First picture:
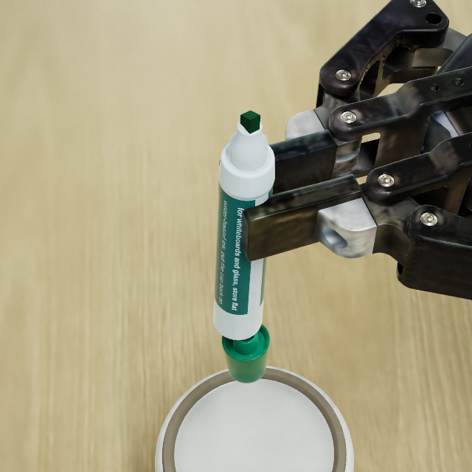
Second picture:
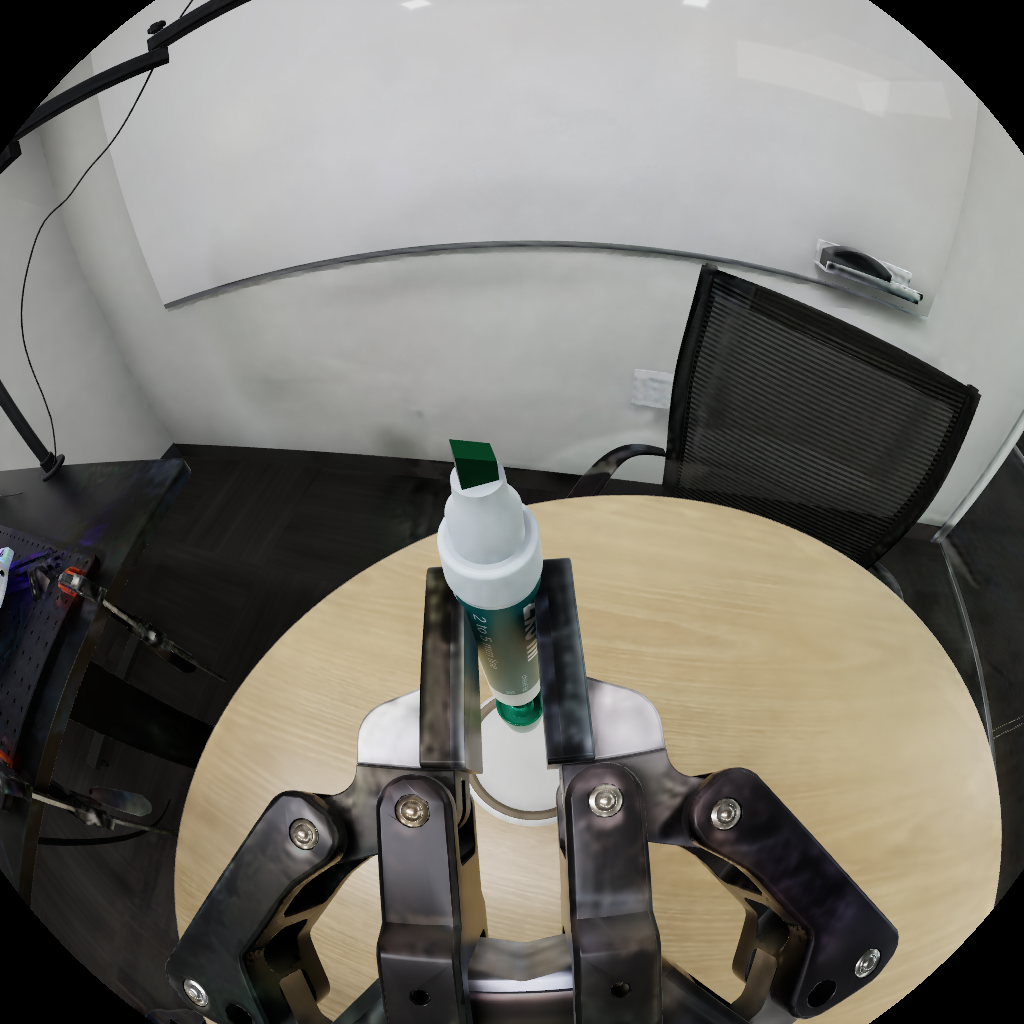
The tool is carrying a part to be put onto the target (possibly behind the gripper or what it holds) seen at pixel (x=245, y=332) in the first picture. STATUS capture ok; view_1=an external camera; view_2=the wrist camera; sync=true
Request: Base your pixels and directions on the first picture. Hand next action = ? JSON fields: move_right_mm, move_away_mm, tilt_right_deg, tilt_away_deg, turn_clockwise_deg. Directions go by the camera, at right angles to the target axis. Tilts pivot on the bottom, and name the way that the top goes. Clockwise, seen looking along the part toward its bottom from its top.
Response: {"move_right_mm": 2.8, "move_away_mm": 1.6, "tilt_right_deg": -4, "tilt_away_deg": -2, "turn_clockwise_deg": 0}
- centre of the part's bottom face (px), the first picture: (237, 319)
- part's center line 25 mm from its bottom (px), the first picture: (239, 282)
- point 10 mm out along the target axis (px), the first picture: (244, 319)
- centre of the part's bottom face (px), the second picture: (515, 681)
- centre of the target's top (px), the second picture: (519, 699)
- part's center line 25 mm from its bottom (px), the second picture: (511, 660)
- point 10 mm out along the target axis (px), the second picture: (518, 691)
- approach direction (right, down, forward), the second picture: [0.06, 0.65, 0.76]
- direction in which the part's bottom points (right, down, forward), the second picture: [0.05, 0.59, 0.80]
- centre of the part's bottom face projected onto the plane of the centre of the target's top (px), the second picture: (517, 691)
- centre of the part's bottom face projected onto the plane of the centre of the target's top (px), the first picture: (238, 336)
